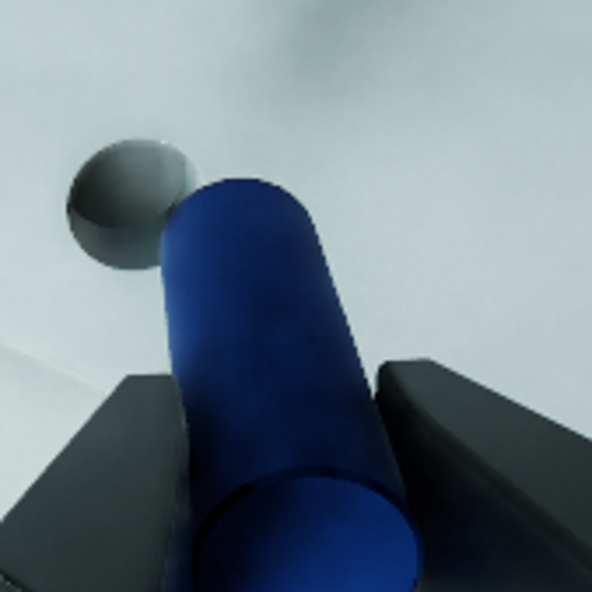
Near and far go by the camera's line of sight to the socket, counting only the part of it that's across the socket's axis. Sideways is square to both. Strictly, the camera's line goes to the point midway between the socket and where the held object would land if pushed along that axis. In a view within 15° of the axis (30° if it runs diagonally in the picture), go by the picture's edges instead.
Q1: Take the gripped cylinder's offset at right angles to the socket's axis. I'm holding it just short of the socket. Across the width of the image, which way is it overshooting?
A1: To the right.
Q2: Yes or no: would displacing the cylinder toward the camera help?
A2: No
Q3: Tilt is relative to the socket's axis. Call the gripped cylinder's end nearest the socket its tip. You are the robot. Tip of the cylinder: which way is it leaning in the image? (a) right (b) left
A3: a
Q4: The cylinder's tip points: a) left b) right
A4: b
